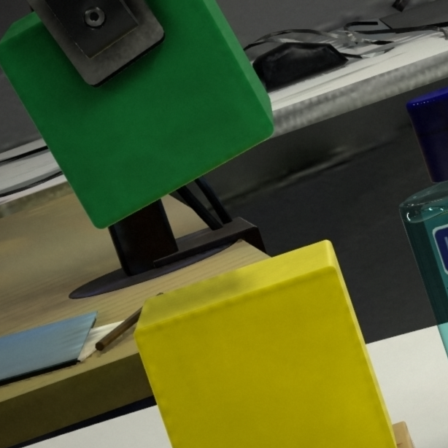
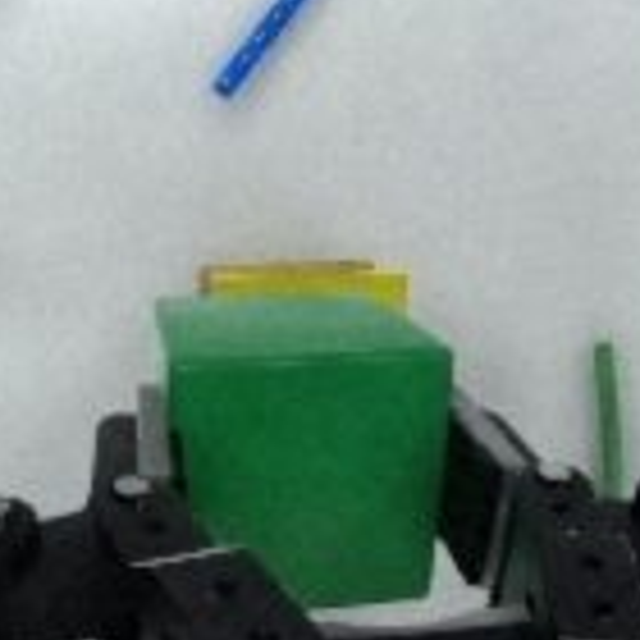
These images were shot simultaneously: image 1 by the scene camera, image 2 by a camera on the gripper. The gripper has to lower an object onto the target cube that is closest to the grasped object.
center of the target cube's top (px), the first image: (234,282)
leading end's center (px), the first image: (188,166)
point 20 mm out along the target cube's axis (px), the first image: (207,204)
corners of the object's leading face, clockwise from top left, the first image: (107,196), (273,104), (277,135), (97,234)
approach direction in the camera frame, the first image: [0.32, 0.94, 0.13]
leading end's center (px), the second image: (262,399)
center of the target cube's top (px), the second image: (315,371)
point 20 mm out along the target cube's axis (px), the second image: (329,381)
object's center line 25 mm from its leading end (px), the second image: (284,440)
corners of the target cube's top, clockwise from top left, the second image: (217,276), (407,271), (408,462), (220,470)
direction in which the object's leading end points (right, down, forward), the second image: [-0.02, -0.16, 0.99]
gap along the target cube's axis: 0.0286 m
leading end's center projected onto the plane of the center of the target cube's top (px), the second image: (250,383)
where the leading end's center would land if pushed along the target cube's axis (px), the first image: (226,276)
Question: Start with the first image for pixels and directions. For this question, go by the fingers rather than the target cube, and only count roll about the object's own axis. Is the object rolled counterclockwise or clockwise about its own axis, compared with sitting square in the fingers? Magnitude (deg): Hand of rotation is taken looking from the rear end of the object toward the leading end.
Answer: 1.2 degrees counterclockwise
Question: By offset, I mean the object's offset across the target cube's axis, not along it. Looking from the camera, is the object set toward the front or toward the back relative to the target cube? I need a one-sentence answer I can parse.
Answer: It is set toward the back.
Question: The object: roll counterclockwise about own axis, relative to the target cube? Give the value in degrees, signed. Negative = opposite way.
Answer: -0.7
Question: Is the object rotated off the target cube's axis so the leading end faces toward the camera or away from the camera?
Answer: away
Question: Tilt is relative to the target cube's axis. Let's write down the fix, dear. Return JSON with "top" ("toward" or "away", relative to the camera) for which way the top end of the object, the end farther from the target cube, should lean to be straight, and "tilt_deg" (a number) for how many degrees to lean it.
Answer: {"top": "away", "tilt_deg": 3.7}
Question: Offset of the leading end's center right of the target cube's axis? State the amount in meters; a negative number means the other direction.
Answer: -0.0014
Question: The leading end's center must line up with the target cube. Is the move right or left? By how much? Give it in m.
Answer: 0.0014 m right
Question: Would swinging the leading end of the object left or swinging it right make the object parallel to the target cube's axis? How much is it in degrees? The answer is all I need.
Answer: 10.8 degrees left
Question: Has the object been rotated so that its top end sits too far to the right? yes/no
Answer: no
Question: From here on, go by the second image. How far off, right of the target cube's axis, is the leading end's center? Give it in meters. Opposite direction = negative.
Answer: -0.0167
